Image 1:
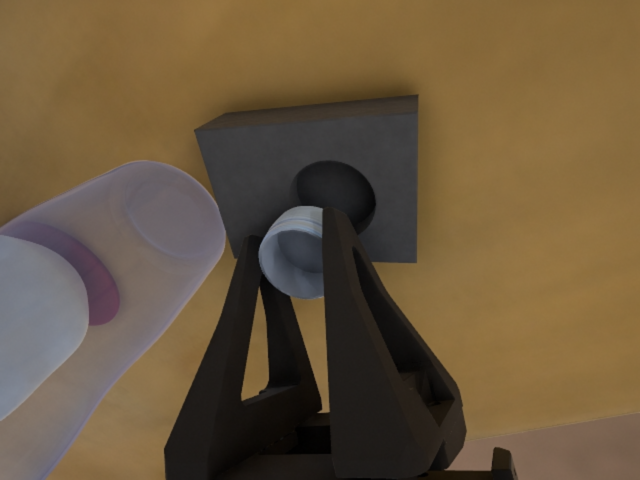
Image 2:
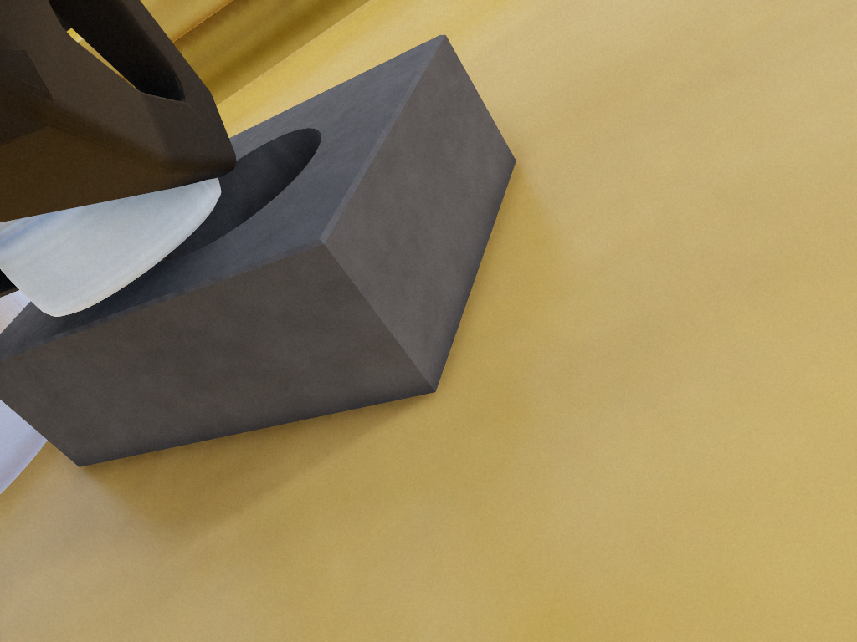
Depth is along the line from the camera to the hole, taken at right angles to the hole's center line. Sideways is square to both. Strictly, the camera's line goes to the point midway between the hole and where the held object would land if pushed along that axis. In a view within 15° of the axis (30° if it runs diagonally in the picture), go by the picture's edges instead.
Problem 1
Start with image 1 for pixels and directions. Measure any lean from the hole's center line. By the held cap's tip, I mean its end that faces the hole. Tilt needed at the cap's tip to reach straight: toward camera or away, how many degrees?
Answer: Toward, 2.4°
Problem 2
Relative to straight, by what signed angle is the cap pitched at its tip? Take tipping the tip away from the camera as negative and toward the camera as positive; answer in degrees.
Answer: -2.4°
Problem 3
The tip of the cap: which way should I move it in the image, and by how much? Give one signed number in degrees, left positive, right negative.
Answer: 3.0°
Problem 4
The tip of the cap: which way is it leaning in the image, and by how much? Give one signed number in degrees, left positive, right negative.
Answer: -3.0°
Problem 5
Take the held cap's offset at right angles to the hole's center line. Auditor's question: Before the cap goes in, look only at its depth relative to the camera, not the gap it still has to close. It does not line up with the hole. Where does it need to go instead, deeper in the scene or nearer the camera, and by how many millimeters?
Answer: Nearer the camera, 18 mm
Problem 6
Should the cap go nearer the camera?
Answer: Yes
